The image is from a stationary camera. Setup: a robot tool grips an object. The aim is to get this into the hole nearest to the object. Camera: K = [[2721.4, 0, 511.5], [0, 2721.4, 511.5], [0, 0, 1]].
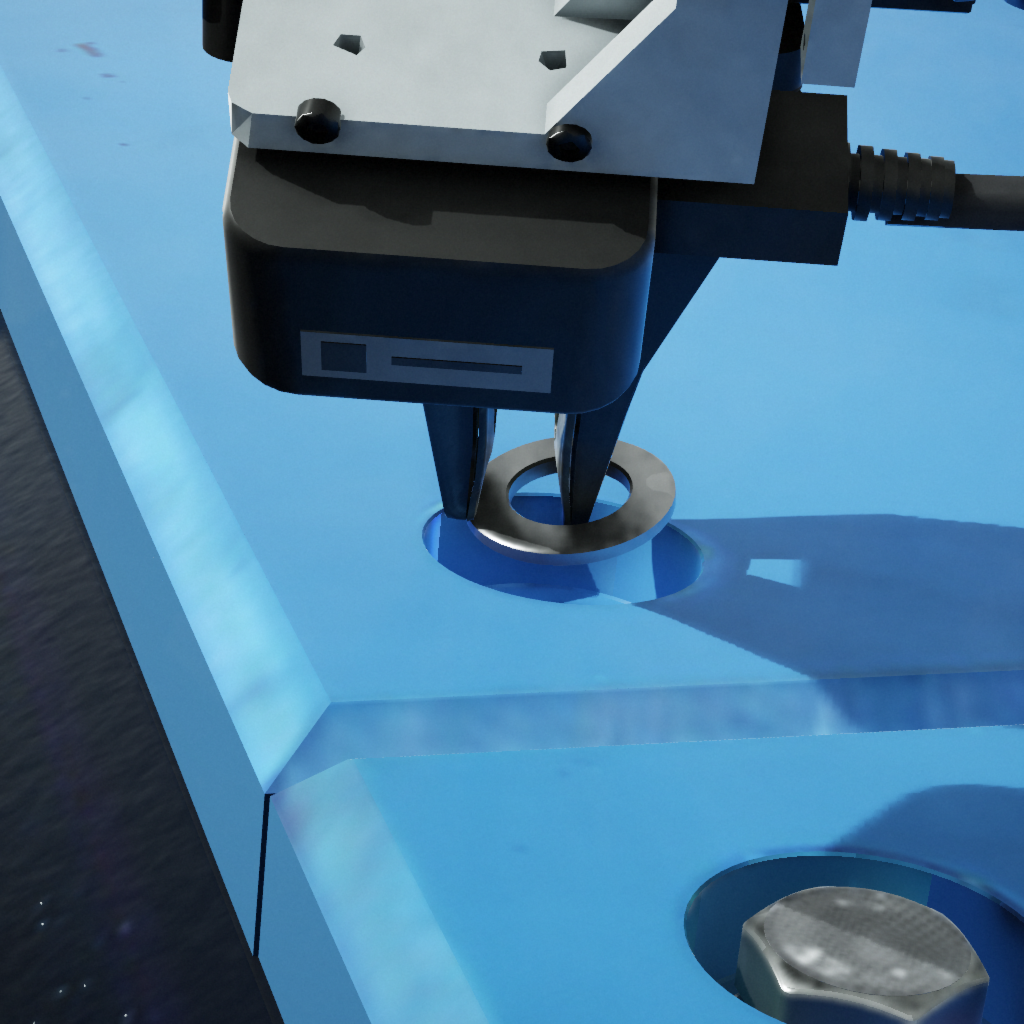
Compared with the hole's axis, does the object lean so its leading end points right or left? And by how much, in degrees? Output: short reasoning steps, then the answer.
Leading end at (570, 505)
10 mm back along its center line: (565, 446)
If it were straight, that would be at (577, 439)
The difference has a component of 11.6 px left
At about 7.14 px/mm, that's 11.6 / 7.14 = 1.6 mm
Its tail end leans asin(1.6 / 10) = 9° that way, so its leading end points right
Answer: right, 9°
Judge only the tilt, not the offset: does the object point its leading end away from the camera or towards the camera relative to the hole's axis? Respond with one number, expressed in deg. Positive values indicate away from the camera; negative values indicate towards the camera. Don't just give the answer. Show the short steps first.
If it were straight, the object would be seen about 68° from end-on
It's seen about 56° from end-on
Its tail end leans 68 - 56 = 12° towards the camera, so its leading end points away from the camera
Answer: 12
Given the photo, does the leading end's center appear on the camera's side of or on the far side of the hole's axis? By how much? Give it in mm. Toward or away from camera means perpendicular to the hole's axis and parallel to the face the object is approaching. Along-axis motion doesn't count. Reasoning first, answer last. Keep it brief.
Leading end at (570, 505), hole at (563, 546)
Gap along the axis ≈ 6.5 mm
Pushed straight in, it lands at (565, 547)
Its miss has a component of 1.2 px towards the camera
Scale that way ≈ 2.68 px/mm
Offset = 1.2 / 2.68 = 0.4 mm
Answer: camera's side, 0.4 mm
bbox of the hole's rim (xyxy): [423, 493, 701, 603]
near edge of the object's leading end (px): (567, 566)
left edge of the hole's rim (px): (423, 530)
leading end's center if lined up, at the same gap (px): (568, 504)
